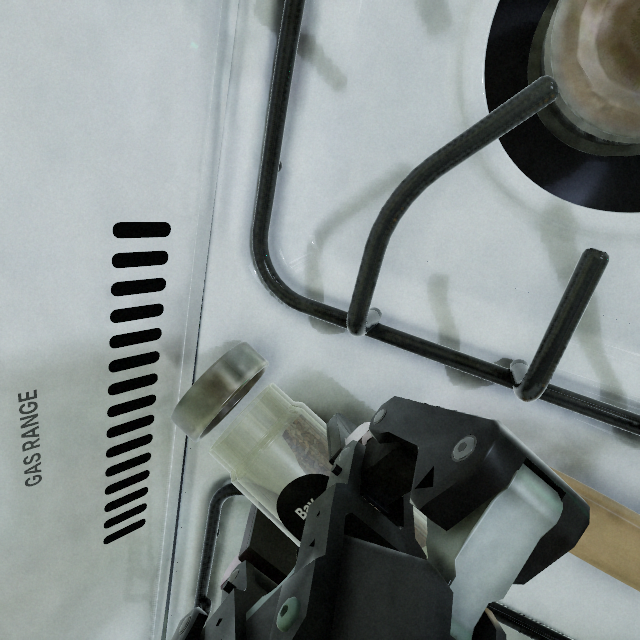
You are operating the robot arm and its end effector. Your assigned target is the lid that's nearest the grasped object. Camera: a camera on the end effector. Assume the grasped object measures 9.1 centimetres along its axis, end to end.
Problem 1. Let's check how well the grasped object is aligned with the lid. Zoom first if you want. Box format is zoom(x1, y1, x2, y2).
zoom(150, 280, 350, 480)
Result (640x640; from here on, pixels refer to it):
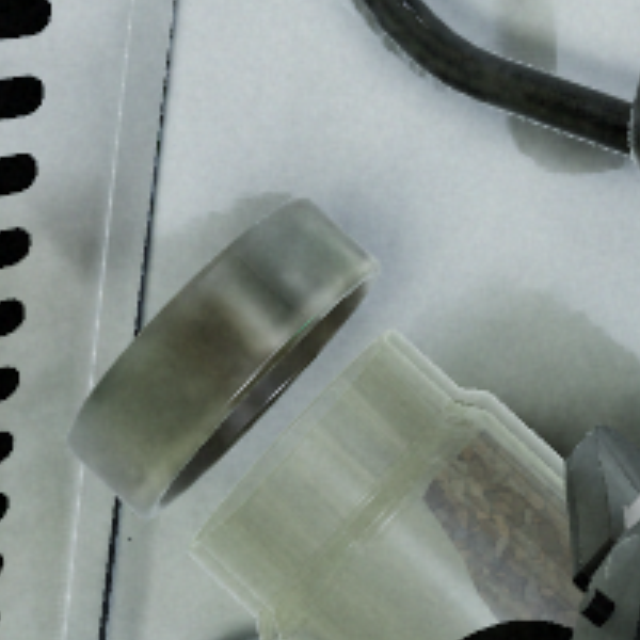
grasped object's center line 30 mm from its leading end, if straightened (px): (463, 594)
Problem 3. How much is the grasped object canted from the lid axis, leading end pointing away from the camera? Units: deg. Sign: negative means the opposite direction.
1.1
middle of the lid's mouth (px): (269, 391)
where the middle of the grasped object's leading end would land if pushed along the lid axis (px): (258, 404)
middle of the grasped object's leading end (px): (292, 436)
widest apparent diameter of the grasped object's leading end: 304 px
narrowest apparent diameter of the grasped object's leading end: 21 px
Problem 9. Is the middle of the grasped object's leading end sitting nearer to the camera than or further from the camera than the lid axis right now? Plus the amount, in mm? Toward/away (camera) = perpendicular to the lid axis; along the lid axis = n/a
Unclear from this view: somewhere between 6 mm nearer and 15 mm further. I'd look again from closer, or from another side.
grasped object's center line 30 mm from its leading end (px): (464, 595)
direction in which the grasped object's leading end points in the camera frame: [-0.75, -0.66, 0.09]
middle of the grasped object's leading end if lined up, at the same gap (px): (304, 423)
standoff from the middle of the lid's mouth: 6 mm
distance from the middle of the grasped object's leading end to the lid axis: 3 mm
